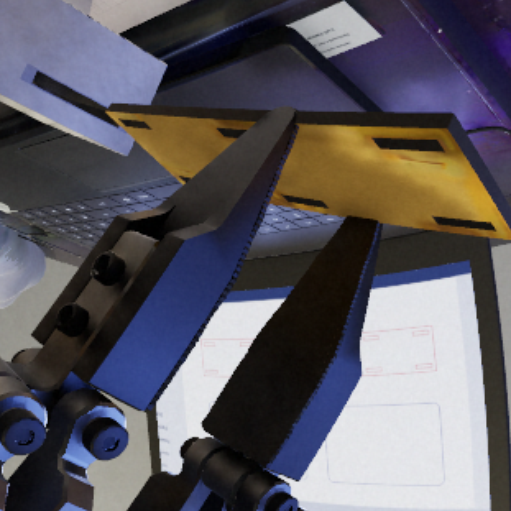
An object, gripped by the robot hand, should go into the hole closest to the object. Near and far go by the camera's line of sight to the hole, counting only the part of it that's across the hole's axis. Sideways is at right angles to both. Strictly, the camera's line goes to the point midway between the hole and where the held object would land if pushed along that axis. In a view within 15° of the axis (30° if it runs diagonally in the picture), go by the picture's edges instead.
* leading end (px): (149, 146)
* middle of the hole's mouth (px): (79, 100)
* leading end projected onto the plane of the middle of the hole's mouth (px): (86, 124)
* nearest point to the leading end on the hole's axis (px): (141, 119)
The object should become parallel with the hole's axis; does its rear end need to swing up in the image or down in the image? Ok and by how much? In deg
down, 6 degrees
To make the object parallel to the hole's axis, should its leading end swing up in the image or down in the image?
up
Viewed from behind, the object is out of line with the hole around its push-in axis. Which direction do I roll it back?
Counterclockwise
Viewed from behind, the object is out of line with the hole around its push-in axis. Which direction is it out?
Clockwise
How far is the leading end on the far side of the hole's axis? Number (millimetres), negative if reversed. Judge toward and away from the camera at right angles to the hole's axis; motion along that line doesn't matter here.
5
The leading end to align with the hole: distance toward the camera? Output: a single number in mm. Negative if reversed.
5
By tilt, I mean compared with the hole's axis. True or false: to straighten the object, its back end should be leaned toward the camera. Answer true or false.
false
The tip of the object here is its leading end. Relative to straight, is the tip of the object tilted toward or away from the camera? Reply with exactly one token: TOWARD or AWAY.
AWAY
